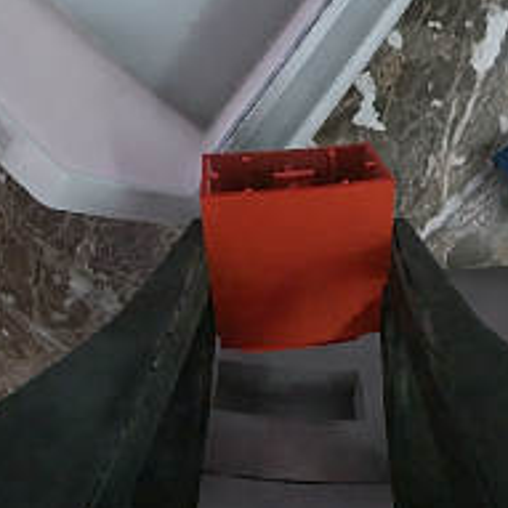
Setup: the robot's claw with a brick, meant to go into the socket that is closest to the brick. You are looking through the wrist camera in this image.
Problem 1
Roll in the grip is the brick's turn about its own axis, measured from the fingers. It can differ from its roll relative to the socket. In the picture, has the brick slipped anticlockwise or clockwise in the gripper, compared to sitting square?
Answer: anticlockwise

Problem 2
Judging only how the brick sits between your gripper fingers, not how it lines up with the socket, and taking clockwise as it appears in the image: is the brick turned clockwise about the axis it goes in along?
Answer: No

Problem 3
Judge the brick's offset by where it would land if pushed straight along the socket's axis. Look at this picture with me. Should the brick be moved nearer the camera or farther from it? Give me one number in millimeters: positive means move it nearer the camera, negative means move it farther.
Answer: -6 mm

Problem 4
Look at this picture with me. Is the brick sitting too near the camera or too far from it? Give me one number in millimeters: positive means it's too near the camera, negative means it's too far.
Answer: +6 mm

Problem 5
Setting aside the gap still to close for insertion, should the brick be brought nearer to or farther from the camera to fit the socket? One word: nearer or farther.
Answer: farther

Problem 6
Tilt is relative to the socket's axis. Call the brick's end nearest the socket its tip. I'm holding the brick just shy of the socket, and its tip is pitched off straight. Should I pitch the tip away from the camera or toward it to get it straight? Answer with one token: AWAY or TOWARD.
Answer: TOWARD

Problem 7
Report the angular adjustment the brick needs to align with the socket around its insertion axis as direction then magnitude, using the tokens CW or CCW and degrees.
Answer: CW 10

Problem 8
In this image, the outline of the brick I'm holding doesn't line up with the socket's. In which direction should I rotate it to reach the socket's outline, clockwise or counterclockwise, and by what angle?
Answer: Clockwise, 10°.

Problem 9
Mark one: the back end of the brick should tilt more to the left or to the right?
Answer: right
